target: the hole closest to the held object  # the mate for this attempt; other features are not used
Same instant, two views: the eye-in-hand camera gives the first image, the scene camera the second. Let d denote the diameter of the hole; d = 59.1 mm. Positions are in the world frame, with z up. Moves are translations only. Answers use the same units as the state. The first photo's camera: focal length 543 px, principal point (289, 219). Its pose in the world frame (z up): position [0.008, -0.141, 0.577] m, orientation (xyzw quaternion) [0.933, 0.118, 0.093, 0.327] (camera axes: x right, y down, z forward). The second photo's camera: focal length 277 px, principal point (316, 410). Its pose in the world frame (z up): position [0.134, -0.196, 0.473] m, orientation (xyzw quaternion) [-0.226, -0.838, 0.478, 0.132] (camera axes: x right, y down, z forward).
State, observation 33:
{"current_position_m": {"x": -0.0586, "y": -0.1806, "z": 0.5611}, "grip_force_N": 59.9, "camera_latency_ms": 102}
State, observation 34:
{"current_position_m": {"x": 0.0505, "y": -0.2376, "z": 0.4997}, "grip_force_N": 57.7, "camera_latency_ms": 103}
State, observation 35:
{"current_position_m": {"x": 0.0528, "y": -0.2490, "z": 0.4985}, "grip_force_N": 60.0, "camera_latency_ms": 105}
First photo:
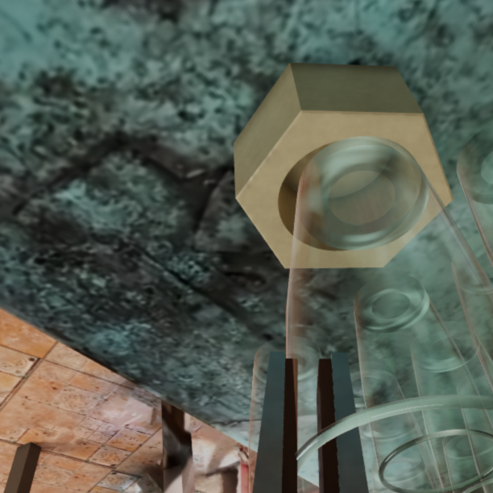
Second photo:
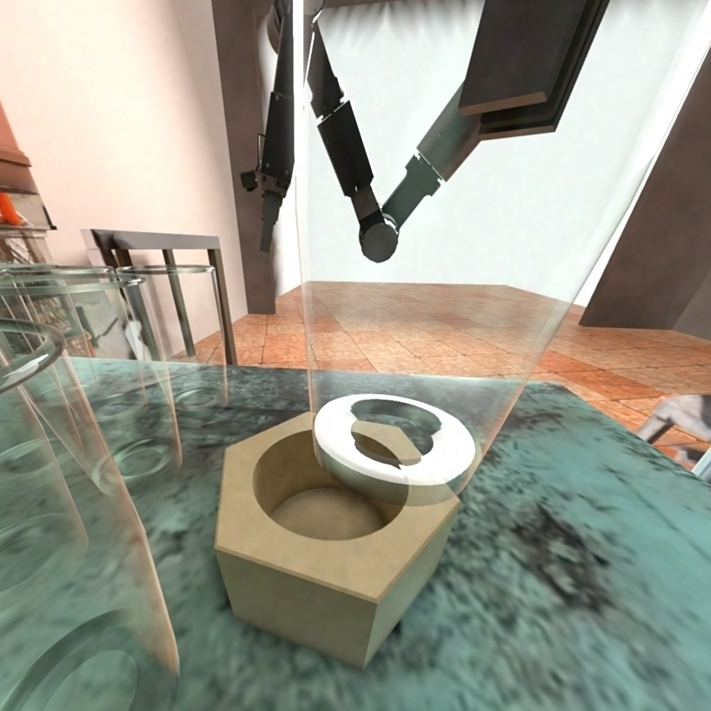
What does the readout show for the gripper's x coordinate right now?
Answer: 0.0528 m
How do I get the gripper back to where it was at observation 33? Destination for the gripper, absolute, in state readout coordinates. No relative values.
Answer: {"x": -0.0586, "y": -0.1806, "z": 0.5611}
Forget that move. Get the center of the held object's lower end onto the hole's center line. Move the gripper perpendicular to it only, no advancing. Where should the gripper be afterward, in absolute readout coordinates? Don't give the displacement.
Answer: {"x": 0.0599, "y": -0.2694, "z": 0.4985}
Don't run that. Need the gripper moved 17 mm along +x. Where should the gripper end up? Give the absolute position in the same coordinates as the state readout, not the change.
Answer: {"x": 0.0698, "y": -0.2490, "z": 0.4985}
